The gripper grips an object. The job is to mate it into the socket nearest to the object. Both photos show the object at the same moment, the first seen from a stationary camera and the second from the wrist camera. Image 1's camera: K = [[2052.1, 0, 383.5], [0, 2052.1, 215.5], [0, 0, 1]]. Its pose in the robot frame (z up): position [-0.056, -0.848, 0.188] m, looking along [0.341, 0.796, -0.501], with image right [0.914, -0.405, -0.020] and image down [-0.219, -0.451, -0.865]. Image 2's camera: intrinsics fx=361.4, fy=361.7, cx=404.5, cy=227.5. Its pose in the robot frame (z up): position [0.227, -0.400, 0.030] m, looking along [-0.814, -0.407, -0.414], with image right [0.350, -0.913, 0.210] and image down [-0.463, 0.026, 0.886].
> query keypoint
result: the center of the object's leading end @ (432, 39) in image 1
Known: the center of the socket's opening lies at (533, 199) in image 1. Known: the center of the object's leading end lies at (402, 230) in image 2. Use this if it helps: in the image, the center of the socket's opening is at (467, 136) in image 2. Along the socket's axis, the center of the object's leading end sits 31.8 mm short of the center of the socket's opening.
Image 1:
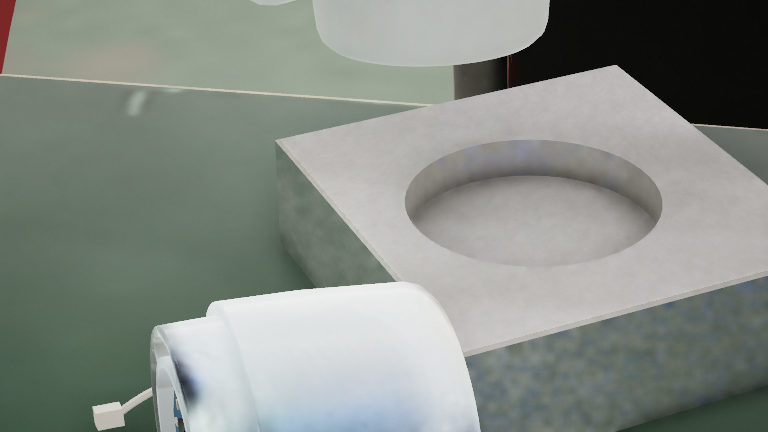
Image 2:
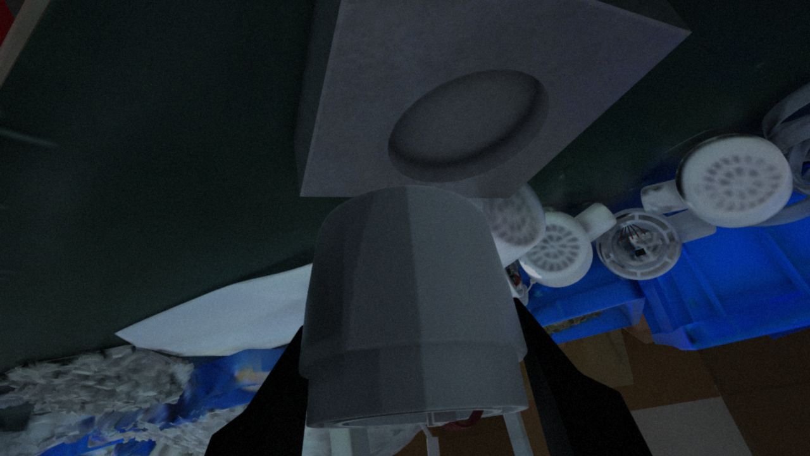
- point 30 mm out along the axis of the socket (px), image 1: (535, 85)
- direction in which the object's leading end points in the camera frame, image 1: [0.04, 0.94, 0.35]
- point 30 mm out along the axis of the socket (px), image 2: (492, 206)
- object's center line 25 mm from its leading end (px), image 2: (408, 302)
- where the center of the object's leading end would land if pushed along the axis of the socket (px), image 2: (384, 153)
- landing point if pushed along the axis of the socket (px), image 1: (433, 157)
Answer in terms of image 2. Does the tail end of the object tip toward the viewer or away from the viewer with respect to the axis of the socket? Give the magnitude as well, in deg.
8° toward
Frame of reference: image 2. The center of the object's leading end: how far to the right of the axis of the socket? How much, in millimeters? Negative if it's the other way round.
-30.8
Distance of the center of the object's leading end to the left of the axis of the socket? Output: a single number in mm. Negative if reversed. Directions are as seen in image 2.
30.8
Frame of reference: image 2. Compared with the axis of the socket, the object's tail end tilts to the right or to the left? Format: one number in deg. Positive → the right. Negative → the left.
-6
